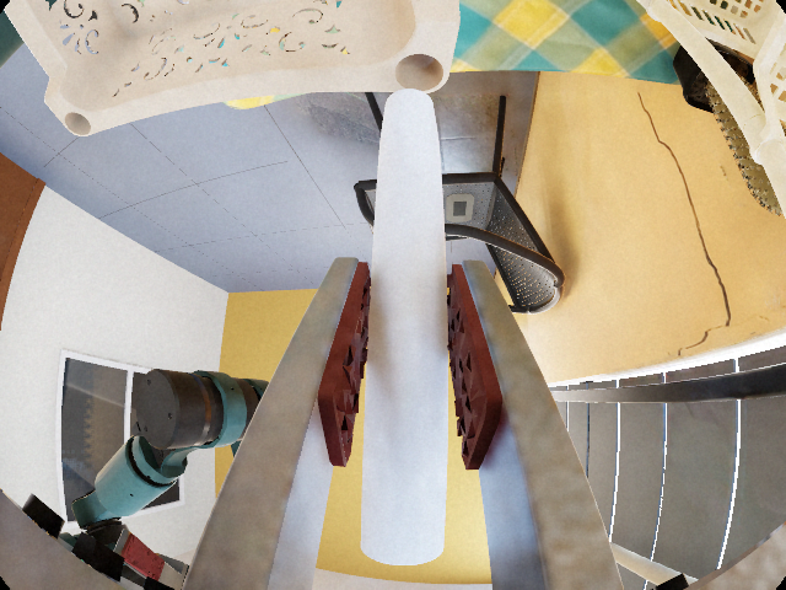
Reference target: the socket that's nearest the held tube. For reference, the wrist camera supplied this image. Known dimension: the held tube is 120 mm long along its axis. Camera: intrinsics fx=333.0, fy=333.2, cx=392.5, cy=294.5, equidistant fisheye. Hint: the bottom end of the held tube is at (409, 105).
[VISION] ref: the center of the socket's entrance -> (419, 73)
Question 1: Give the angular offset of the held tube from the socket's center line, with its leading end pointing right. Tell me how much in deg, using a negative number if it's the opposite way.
0
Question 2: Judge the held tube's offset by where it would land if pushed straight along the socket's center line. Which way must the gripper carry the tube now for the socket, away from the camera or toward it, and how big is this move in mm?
Toward the camera, 3.8 mm.
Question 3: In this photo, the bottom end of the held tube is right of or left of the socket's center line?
left
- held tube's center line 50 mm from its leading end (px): (409, 244)
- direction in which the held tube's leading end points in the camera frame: [0.03, -0.95, 0.30]
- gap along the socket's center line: 13.6 mm
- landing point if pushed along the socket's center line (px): (409, 81)
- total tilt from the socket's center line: 0°
